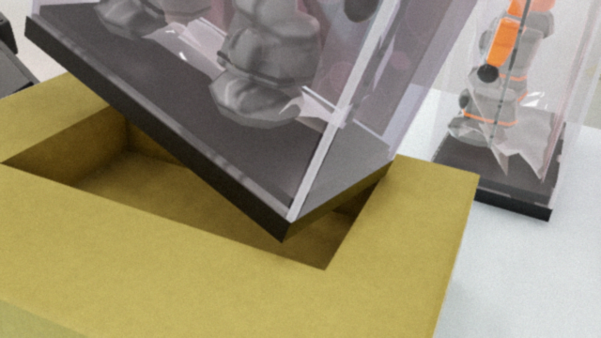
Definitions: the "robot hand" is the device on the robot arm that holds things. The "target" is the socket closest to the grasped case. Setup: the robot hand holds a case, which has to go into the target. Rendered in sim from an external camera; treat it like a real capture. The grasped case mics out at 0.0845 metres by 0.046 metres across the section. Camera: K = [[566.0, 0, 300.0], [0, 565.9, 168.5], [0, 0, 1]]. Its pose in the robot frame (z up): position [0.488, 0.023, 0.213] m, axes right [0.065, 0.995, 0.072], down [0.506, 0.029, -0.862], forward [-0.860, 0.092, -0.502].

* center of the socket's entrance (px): (201,165)
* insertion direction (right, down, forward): [-0.07, 0.86, 0.50]
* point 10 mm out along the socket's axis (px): (200,130)
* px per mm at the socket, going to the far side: 2.0
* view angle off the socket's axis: 60°
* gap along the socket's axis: 13.7 mm
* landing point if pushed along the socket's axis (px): (209,155)

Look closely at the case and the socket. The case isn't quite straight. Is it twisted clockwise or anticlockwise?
clockwise

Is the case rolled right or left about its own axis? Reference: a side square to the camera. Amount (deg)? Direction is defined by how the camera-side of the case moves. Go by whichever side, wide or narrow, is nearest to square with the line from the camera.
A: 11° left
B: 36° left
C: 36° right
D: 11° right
B

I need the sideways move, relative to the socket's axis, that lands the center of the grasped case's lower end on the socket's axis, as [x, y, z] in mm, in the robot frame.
[5.6, -1.7, 0.0]

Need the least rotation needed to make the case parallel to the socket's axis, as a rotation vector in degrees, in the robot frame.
[16, -4, 0]

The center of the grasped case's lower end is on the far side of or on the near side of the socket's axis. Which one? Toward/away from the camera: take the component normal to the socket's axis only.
far side

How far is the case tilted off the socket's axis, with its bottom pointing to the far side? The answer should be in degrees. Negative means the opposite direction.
6

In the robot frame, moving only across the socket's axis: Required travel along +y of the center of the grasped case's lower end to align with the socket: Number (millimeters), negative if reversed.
-1.7

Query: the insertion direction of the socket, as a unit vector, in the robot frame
[0.00, 0.00, -1.00]

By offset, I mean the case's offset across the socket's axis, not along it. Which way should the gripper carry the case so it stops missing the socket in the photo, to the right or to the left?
It should carry it to the left.

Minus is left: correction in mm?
-2.2 mm
